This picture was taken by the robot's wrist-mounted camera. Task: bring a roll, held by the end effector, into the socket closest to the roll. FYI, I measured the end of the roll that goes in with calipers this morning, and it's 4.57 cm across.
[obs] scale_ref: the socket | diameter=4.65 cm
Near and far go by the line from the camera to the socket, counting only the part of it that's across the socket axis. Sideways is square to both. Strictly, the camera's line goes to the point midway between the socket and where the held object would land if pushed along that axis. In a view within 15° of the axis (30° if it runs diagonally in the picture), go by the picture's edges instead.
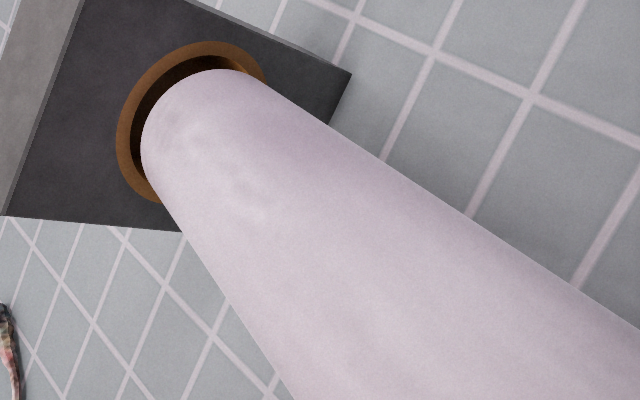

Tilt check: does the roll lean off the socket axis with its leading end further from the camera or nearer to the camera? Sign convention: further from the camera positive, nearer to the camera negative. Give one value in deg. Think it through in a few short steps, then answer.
If it were straight, the roll would be seen about 43° from end-on
It's seen about 27° from end-on
Its back end leans 43 - 27 = 16° nearer to the camera, so its leading end points further from the camera
So: 16
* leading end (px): (215, 142)
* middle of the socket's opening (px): (198, 127)
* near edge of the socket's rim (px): (148, 89)
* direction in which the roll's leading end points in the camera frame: [-0.45, -0.39, 0.80]
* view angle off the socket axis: 41°
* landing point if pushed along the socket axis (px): (196, 128)
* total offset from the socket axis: 0.7 mm
